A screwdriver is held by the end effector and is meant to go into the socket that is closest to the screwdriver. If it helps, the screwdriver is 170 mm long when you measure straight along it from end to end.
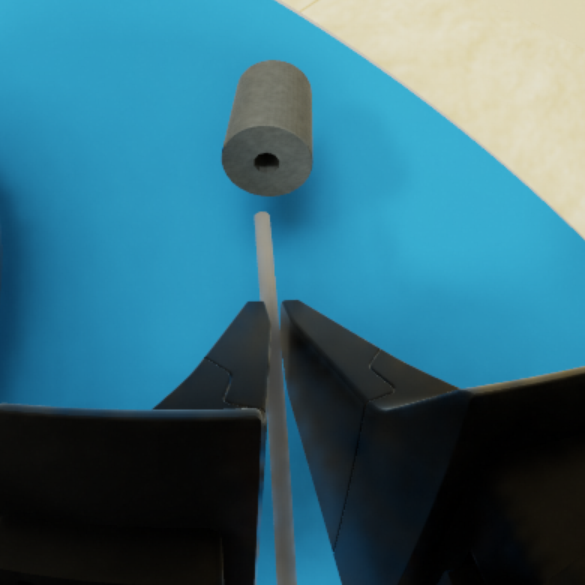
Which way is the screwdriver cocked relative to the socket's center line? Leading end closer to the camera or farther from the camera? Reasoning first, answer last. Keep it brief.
If it were straight, the screwdriver would be seen about 45° from end-on
It's seen about 55° from end-on
Its rear end leans 55 - 45 = 10° farther from the camera, so its leading end points closer to the camera
=> closer
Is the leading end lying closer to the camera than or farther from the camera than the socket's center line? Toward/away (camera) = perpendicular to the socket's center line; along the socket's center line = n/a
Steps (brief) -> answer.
Leading end at (261, 214), socket at (266, 163)
Gap along the axis ≈ 17.6 mm
Pushed straight in, it lands at (266, 174)
Its miss has a component of 11.0 px farther from the camera
Scale that way ≈ 2.57 px/mm
Offset = 11.0 / 2.57 = 4.3 mm
=> farther
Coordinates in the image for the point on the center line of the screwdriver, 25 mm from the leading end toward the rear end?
(268, 297)
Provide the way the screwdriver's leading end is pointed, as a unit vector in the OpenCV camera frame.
[-0.04, -0.84, 0.54]
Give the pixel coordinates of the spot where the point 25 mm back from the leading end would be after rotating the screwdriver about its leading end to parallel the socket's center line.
(253, 287)
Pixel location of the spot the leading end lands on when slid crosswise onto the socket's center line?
(262, 203)
